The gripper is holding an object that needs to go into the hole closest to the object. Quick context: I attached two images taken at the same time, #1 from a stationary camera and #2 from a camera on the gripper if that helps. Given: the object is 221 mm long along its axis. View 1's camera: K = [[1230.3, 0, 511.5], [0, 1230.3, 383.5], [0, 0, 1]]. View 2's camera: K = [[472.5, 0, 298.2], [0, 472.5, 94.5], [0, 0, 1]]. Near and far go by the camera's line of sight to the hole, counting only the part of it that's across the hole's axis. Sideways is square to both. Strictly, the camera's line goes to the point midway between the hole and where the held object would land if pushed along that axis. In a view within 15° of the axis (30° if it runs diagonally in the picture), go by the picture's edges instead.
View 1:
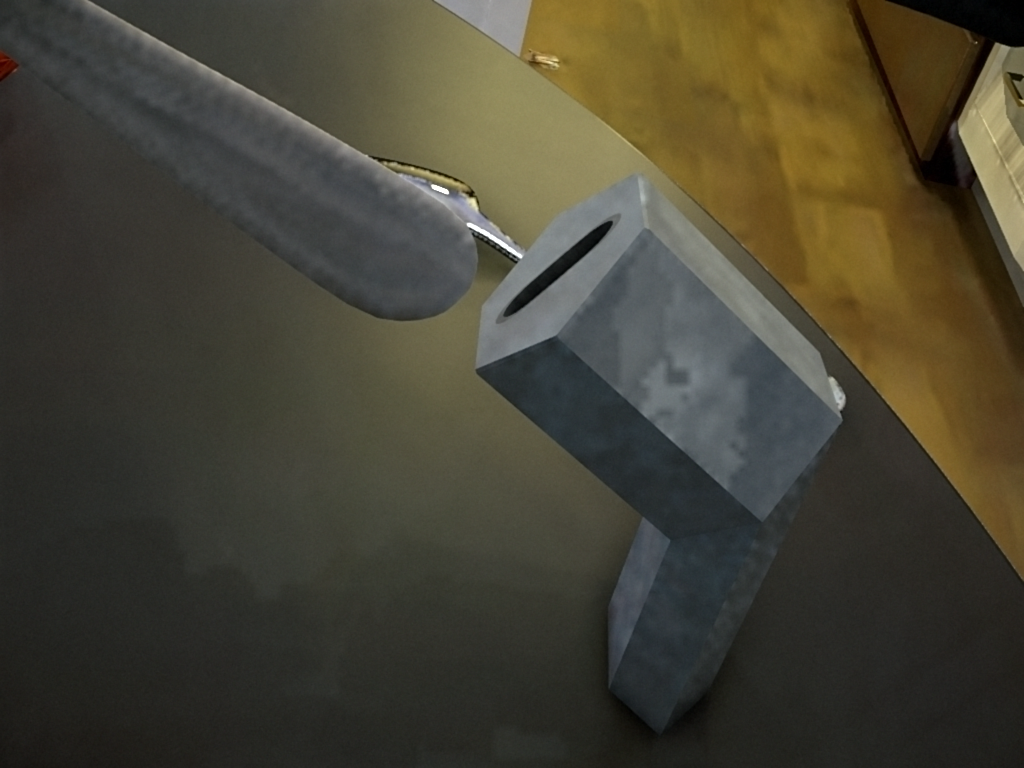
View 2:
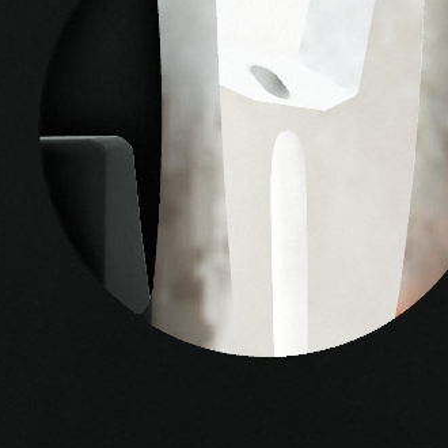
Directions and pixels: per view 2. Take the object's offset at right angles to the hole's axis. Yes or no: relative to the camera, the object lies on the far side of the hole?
Yes
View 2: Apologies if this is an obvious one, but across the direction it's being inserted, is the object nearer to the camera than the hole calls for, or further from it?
further
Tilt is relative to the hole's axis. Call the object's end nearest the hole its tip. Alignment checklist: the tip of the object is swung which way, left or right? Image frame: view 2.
left
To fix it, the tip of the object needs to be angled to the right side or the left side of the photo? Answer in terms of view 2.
It needs to be angled to the right side.
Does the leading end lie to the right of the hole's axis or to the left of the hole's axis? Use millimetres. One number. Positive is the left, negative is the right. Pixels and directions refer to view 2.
-6
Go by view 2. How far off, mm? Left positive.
-6 mm
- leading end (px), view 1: x=460, y=297
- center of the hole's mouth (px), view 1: x=556, y=269
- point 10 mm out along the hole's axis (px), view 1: x=508, y=224
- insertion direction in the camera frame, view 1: [0.70, 0.61, 0.36]
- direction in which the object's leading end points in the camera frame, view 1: [0.73, 0.45, 0.52]
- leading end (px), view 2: x=289, y=131
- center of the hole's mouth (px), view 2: x=271, y=83
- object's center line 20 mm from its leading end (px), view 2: x=290, y=219
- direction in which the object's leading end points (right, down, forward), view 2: [-0.02, -0.96, 0.27]
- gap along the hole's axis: 7 mm
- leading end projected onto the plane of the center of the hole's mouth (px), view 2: x=295, y=101
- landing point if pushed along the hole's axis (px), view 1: x=496, y=329
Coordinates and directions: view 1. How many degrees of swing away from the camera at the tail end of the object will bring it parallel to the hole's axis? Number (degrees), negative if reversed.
10.5
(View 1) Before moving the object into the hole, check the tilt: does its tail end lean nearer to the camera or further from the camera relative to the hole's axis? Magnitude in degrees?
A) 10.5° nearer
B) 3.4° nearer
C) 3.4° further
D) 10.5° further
A
